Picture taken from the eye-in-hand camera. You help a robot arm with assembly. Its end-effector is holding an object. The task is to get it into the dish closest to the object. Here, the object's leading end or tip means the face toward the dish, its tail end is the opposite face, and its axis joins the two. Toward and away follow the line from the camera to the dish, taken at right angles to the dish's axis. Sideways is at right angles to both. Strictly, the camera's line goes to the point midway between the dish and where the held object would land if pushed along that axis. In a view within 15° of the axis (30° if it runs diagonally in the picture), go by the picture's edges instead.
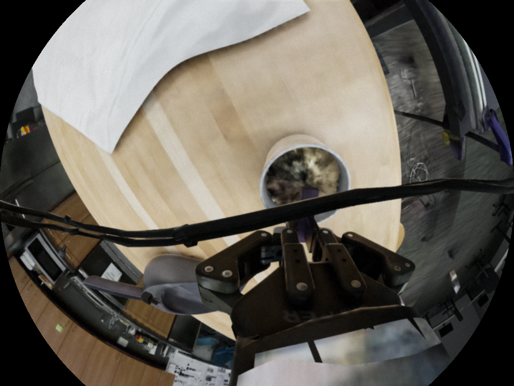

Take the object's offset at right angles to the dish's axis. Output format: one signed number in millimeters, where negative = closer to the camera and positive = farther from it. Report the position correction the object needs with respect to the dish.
-21
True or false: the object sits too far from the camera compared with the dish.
True
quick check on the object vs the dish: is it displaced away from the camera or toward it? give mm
away from the camera, 21 mm
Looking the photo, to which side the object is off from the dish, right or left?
Left
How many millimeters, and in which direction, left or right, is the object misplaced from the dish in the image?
7 mm, left
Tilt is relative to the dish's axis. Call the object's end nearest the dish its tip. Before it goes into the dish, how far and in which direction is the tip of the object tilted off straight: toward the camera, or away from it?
7° away from the camera
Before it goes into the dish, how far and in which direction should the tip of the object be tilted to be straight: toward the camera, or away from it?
7° toward the camera
